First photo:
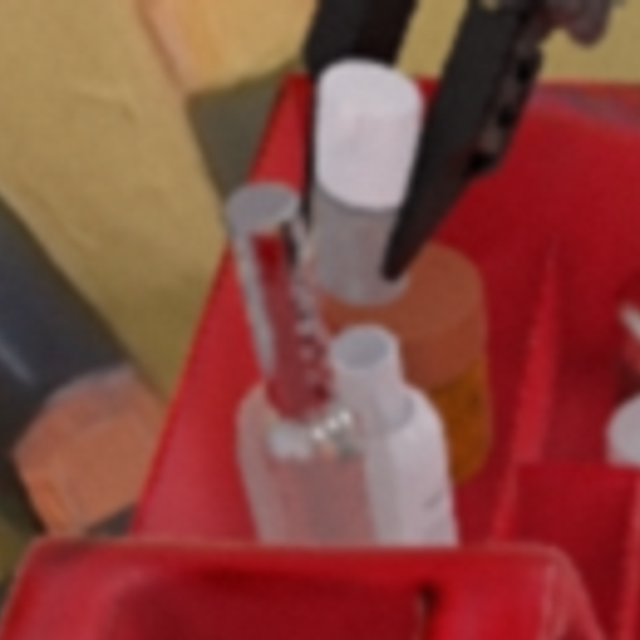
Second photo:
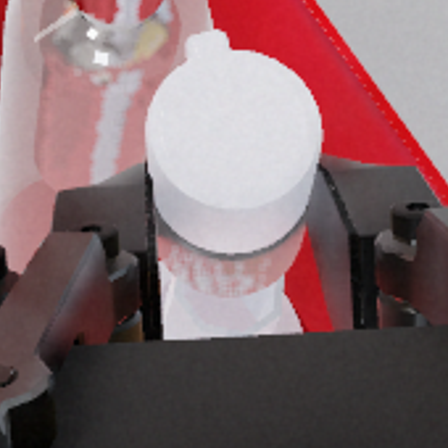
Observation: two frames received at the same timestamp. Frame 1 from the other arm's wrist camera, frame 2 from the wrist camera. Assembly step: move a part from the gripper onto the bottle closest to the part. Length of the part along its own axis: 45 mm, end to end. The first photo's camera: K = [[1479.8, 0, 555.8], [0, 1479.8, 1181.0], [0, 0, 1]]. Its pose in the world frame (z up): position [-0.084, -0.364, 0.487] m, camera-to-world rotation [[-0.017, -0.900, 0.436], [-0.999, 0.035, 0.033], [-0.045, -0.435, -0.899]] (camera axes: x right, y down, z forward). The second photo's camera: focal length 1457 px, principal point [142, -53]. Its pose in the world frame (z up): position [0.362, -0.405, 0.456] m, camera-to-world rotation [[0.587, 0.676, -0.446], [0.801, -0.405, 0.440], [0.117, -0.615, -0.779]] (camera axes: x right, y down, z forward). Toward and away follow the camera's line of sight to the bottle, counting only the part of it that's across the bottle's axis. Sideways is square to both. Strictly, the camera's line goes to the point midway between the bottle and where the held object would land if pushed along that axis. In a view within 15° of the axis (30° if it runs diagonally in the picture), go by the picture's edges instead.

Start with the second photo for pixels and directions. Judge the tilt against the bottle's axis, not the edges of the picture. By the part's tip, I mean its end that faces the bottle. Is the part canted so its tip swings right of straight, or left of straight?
Right
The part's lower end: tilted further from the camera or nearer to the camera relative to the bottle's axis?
further
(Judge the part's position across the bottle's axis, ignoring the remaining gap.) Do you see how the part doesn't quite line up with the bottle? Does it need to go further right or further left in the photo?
It needs to go further right.
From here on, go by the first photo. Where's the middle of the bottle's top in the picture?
[361, 349]
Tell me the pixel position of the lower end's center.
[357, 279]
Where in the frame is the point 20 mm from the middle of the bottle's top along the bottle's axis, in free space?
[348, 277]
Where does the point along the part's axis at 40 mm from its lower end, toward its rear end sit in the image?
[369, 108]
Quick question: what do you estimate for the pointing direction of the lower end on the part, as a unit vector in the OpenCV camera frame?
[-0.18, 0.49, 0.85]
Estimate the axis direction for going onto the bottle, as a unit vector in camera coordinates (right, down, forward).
[0.05, 0.44, 0.90]
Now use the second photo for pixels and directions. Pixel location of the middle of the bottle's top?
[229, 284]
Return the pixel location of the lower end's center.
[226, 222]
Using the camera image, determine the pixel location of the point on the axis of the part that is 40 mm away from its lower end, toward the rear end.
[233, 138]
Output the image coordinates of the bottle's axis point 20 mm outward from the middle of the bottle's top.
[249, 231]
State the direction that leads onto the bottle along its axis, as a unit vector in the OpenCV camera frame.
[-0.12, 0.62, 0.78]
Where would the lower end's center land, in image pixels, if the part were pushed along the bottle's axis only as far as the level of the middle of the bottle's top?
[207, 279]
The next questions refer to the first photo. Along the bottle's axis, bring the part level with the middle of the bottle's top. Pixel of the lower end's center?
[370, 355]
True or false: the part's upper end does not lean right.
false
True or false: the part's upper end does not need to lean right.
true
